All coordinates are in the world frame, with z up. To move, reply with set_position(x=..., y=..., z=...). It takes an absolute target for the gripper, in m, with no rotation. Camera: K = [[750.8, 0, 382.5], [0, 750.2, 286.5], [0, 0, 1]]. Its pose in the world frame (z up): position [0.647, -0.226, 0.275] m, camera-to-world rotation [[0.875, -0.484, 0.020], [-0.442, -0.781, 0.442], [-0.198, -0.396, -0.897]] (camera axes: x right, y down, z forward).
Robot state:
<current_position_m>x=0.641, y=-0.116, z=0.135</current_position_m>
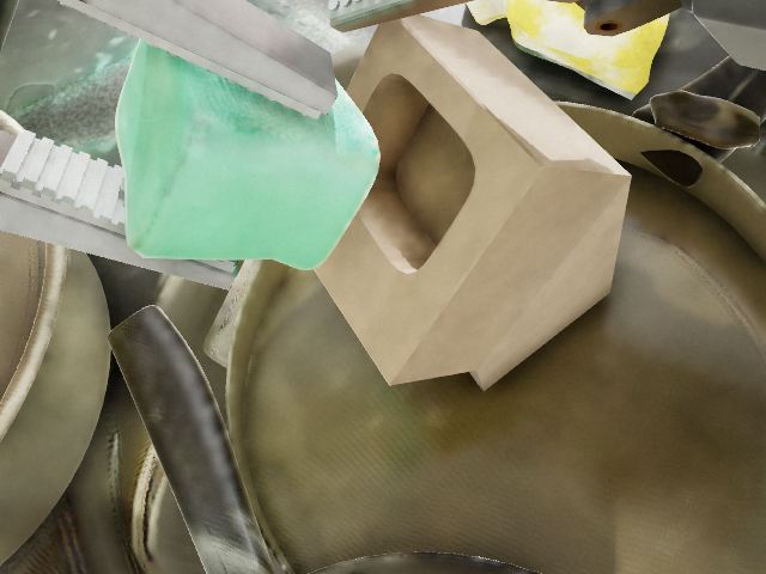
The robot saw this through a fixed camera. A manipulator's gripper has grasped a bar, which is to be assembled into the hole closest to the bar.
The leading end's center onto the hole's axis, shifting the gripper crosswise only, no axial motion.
set_position(x=0.641, y=-0.118, z=0.135)
